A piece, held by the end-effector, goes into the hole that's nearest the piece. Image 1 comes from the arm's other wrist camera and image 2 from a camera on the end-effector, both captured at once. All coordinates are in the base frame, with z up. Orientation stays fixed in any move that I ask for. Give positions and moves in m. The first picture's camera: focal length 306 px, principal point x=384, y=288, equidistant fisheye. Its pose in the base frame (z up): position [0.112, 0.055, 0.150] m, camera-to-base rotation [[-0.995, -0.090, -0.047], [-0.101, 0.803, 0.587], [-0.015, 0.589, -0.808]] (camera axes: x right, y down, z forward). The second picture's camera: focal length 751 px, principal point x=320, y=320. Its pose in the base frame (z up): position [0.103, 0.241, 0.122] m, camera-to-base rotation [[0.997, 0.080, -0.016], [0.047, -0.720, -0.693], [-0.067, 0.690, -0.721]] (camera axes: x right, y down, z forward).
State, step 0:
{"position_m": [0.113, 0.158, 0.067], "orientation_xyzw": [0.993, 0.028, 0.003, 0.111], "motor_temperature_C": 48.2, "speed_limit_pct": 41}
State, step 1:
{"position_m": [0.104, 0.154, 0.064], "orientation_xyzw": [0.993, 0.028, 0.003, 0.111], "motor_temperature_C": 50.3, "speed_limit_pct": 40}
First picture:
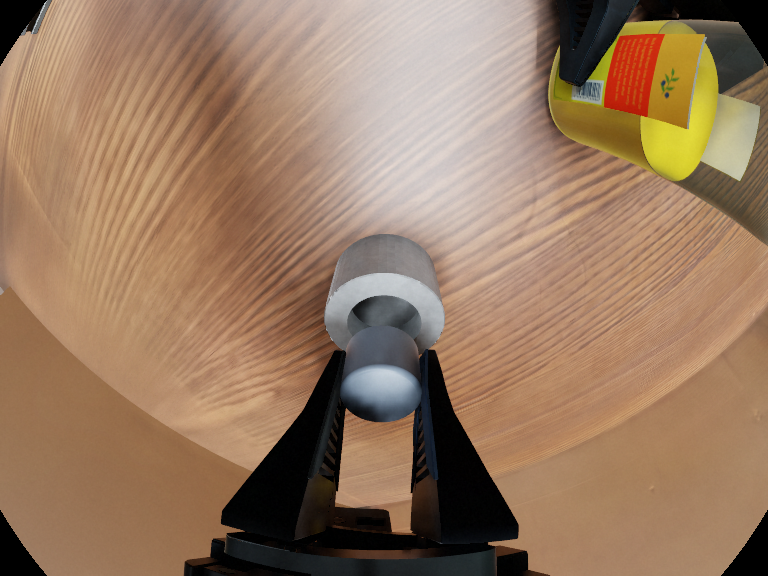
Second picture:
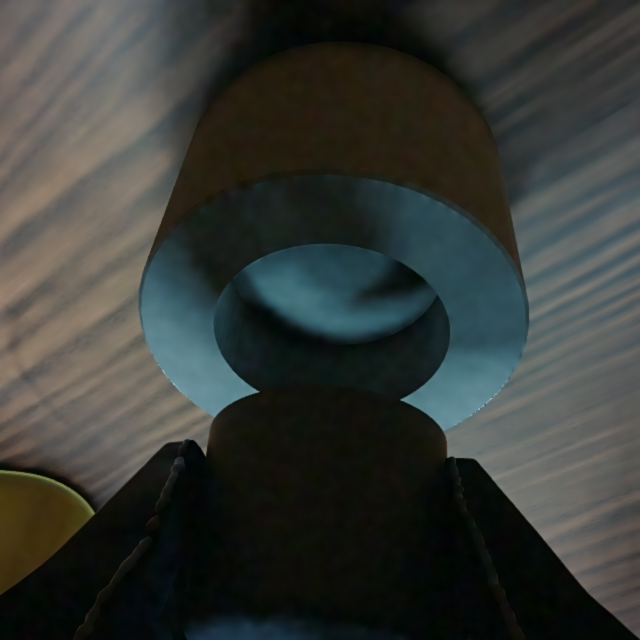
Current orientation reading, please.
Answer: [0.993, 0.028, 0.003, 0.111]
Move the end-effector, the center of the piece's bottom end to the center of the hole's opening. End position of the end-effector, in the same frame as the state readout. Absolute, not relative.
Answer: [0.103, 0.154, 0.043]
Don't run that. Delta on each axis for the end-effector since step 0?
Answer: [-0.009, -0.004, -0.003]
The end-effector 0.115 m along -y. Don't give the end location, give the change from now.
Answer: [0.000, -0.115, 0.000]
